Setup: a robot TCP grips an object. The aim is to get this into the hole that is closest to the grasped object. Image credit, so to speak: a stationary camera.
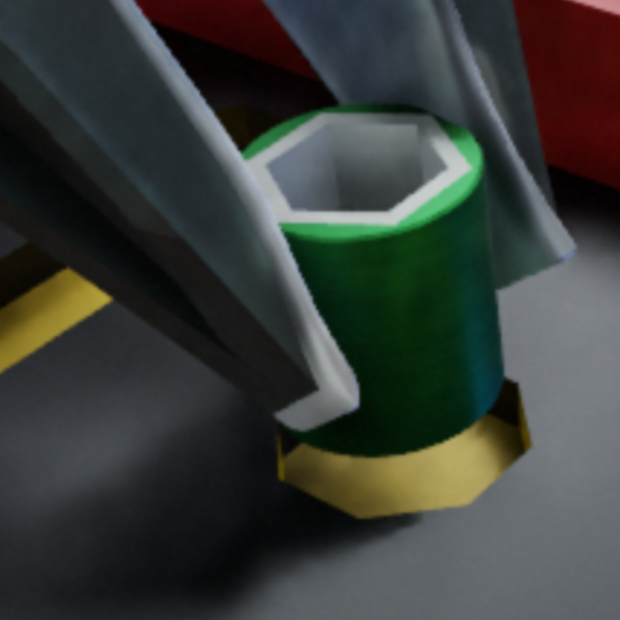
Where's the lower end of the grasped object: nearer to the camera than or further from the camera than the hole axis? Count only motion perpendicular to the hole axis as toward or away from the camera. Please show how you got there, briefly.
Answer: Leading end at (387, 381), hole at (402, 429)
Gap along the axis ≈ 8.1 mm
Pushed straight in, it lands at (394, 447)
Its miss has a component of 17.4 px nearer to the camera
Scale that way ≈ 6.59 px/mm
Offset = 17.4 / 6.59 = 2.6 mm
Final answer: nearer
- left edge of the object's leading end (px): (269, 397)
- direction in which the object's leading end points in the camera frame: [0.03, 0.80, 0.60]
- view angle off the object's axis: 52°
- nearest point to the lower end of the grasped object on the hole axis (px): (396, 363)
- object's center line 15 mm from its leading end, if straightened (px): (373, 250)
